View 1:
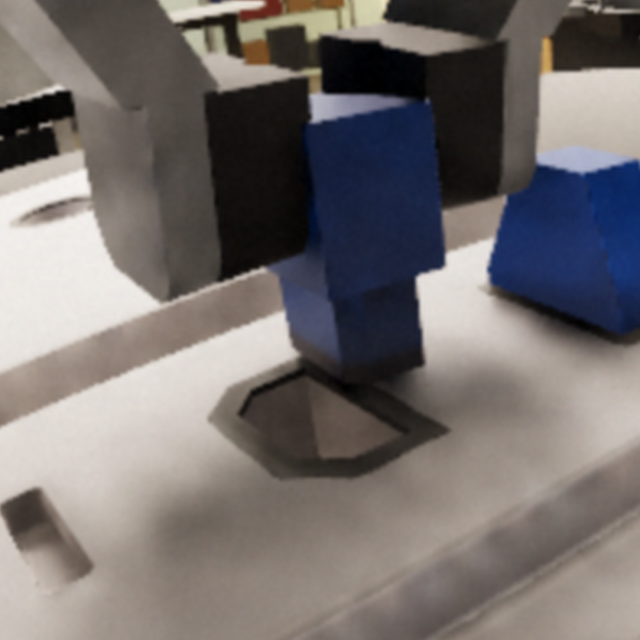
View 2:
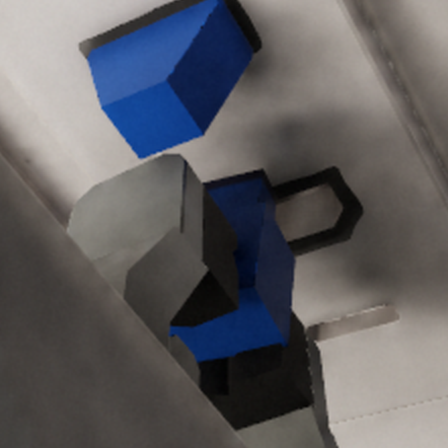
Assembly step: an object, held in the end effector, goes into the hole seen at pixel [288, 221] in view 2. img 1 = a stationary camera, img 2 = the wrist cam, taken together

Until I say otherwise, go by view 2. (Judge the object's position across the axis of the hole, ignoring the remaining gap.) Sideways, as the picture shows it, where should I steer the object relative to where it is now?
Further right

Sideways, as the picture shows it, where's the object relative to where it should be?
Too far left

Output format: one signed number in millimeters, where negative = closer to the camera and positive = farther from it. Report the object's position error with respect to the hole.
-4.6

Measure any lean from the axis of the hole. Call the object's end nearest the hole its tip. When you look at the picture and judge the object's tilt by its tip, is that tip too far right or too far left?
The tip is too far right.

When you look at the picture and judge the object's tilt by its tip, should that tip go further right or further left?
The tip should go further left.
